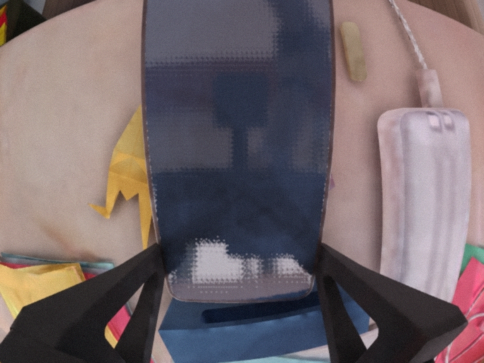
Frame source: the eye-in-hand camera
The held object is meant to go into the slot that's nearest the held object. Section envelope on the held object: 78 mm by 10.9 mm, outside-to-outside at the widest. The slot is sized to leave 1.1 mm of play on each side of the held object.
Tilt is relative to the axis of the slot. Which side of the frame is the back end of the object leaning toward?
Right
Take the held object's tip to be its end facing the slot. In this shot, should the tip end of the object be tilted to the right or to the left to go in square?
It should be tilted to the right.
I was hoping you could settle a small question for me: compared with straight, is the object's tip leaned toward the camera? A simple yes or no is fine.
No
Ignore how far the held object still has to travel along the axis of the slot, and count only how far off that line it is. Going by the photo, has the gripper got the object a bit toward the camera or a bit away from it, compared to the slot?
A bit away from the camera, 4.6 mm.
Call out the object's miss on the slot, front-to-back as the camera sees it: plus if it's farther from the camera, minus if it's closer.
+4.6 mm
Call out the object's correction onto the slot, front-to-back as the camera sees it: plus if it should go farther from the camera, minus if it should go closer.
-4.6 mm
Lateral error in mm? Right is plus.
-15.9 mm
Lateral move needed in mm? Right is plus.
15.9 mm
